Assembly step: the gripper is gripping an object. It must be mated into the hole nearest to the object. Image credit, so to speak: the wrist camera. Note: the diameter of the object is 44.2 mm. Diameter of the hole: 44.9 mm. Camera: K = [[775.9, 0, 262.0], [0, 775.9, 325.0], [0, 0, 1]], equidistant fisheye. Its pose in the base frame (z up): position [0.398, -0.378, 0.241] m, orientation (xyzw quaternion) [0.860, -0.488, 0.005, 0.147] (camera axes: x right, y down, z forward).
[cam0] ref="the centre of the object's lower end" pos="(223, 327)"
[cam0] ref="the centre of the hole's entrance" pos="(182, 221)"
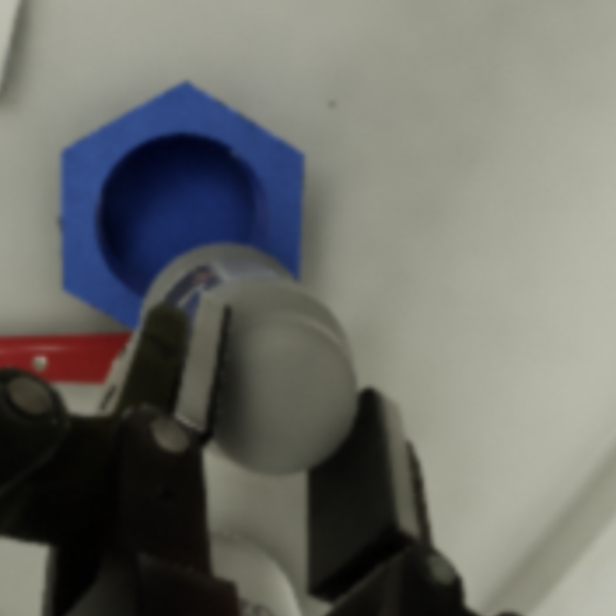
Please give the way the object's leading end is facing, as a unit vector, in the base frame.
[-0.08, 0.01, -1.00]
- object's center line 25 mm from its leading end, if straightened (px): (235, 355)

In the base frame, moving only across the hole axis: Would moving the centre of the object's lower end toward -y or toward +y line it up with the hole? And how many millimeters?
23.0 mm +y

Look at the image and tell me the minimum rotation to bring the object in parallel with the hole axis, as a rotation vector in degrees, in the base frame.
[-1, -4, 0]

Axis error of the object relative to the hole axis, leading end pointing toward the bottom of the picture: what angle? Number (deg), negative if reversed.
3

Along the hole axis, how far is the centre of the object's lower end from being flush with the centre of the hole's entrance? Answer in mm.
Unclear from nearly end-on: roughly 0 to 19 mm. A look from the side would help.

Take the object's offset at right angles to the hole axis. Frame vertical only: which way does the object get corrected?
Toward the top

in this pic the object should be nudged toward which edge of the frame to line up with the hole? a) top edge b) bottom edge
a
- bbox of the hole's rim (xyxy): [94, 133, 269, 306]

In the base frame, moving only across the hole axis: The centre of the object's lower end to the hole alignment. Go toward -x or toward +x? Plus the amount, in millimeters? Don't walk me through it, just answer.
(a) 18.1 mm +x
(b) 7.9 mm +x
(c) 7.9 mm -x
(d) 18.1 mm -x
a
